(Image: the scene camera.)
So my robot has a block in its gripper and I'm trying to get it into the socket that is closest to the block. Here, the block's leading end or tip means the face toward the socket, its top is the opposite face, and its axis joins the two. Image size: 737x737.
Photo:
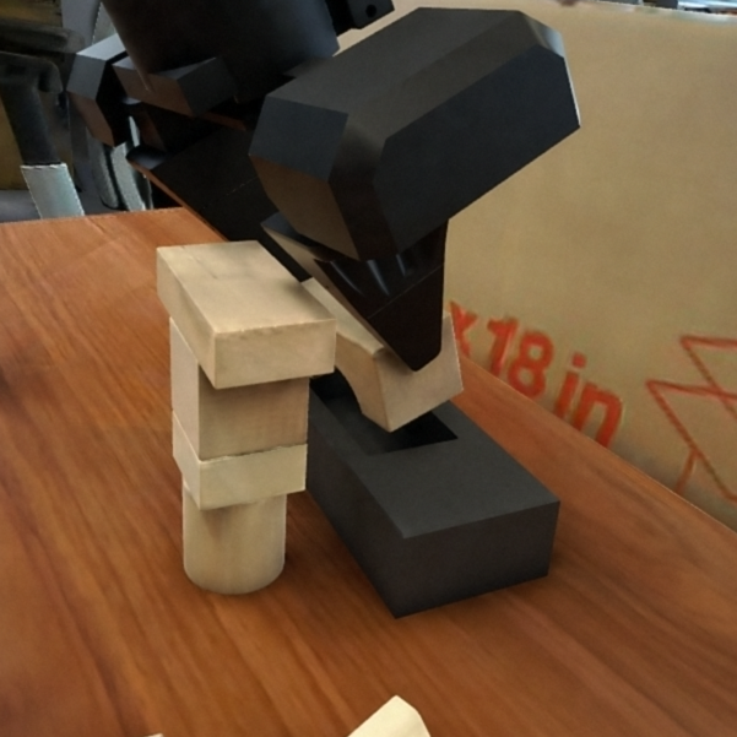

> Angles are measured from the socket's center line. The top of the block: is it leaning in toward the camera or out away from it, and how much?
In toward the camera, 6 degrees

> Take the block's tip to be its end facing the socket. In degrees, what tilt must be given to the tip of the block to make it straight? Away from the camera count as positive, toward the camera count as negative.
-6°

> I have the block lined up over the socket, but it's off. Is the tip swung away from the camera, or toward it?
Away from the camera.

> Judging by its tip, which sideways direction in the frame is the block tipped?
Right

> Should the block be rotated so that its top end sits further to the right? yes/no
yes

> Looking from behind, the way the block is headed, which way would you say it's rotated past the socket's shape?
Counterclockwise.

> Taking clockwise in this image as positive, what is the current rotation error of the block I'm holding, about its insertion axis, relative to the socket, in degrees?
-9°

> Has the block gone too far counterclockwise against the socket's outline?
Yes
